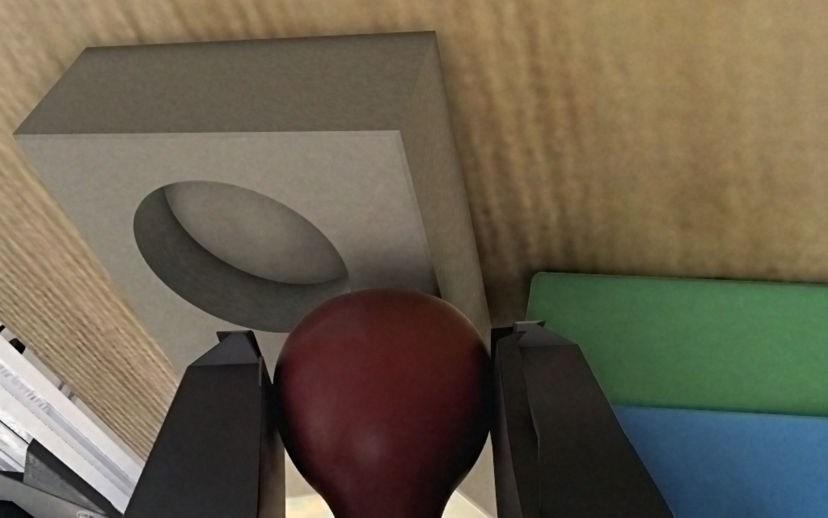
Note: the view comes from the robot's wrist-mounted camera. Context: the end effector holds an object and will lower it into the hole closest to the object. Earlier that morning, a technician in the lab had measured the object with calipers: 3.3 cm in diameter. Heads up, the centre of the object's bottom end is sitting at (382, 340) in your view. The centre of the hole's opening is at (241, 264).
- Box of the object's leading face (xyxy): [288, 284, 476, 387]
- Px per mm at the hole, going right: 5.9
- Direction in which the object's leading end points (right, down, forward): [-0.05, -0.78, 0.62]
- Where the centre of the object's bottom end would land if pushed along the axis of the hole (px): (399, 285)
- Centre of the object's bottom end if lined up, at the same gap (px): (216, 315)
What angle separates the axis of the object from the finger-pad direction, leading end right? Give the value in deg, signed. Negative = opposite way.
-0.4
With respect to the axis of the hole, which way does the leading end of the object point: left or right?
Left
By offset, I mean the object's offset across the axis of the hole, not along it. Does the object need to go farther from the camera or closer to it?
Farther from the camera, by 10.3 mm.
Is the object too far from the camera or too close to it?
Too close to the camera, by 10.3 mm.
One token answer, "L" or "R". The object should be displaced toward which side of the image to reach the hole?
L
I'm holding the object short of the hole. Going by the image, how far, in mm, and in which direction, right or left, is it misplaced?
26.0 mm, right
